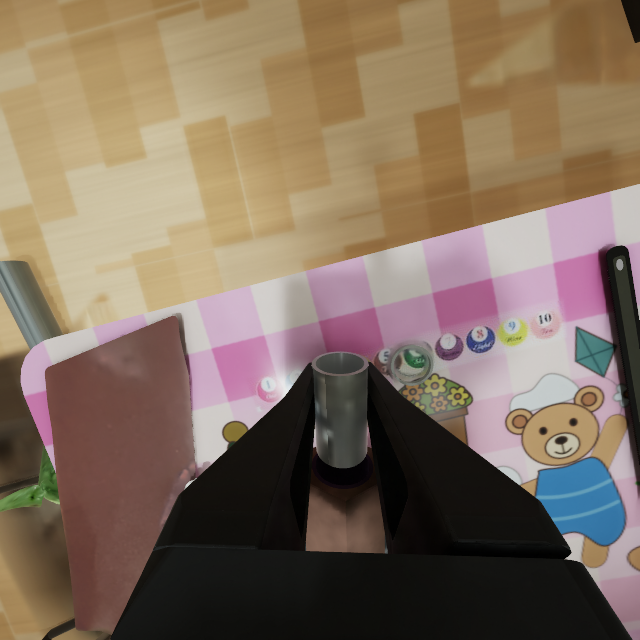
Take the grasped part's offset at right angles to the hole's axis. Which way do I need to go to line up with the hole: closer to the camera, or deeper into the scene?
Closer to the camera.
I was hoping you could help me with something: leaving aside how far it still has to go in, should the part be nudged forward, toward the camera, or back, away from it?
forward
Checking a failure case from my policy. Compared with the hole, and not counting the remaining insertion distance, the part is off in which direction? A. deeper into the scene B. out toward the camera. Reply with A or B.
A
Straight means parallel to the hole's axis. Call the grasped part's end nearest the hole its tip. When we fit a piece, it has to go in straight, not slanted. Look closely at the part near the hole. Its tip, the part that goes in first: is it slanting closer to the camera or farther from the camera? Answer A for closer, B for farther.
B
